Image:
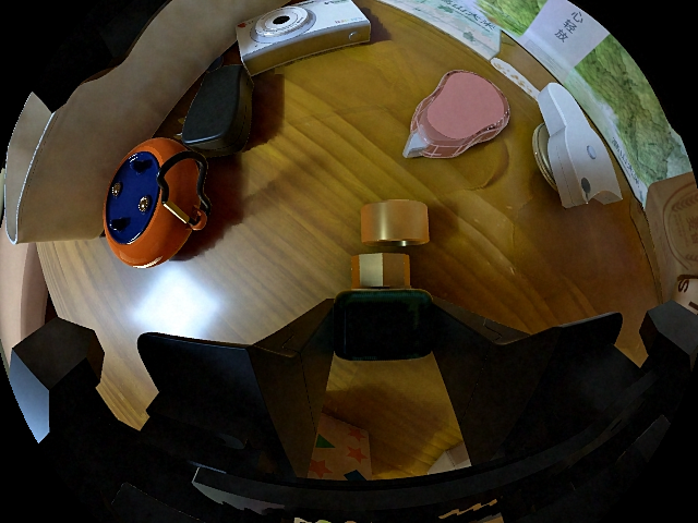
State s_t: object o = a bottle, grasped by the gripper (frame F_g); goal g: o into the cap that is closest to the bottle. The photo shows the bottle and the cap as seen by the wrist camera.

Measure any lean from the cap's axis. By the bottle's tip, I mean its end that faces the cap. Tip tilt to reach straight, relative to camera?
5° toward the camera.

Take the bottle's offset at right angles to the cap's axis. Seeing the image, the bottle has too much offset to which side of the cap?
The left

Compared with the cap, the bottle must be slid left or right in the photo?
Right
